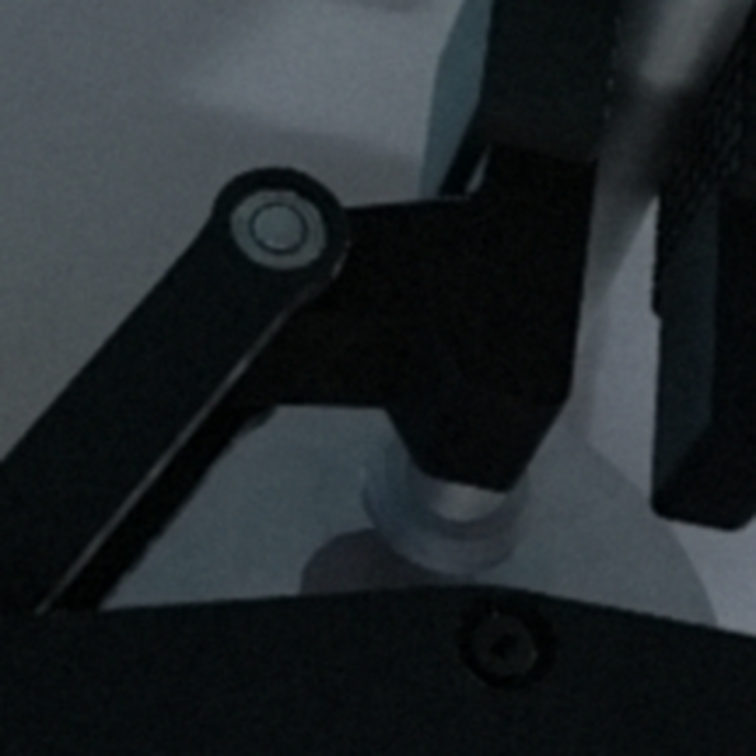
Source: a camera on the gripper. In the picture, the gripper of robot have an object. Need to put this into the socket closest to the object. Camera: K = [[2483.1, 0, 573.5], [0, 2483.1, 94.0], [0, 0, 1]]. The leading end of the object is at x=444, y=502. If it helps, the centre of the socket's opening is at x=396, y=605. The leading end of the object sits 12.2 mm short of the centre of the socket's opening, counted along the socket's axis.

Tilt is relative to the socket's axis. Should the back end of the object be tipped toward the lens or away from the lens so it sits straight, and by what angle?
Away from the lens, 9°
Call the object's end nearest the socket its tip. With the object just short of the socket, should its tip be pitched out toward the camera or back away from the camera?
Out toward the camera
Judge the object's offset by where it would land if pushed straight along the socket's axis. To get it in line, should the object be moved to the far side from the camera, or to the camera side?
To the camera side, 0.8 mm.
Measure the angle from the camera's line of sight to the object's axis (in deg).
35
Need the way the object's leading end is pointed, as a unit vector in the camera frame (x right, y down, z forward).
[-0.28, 0.64, 0.71]
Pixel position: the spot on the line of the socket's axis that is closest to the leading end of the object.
x=437, y=507
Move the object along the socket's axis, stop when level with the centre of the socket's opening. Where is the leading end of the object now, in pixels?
x=402, y=600
